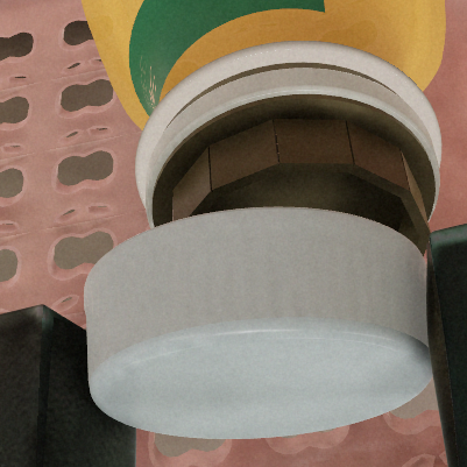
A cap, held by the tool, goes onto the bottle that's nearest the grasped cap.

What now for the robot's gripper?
Tilt the cap's tail end 14° towards the camera, pivoting on its leading end. Move the cap 6 mm right and 7 mm away from the camera. Then push it straight on.
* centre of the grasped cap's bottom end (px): (256, 289)
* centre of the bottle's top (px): (300, 257)
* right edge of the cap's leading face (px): (425, 274)
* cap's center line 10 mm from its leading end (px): (262, 371)
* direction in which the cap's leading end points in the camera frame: [-0.07, -0.93, 0.37]
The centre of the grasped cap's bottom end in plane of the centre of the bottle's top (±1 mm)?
no
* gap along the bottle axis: 10 mm
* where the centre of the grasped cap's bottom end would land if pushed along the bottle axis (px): (250, 225)
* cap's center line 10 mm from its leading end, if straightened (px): (262, 361)
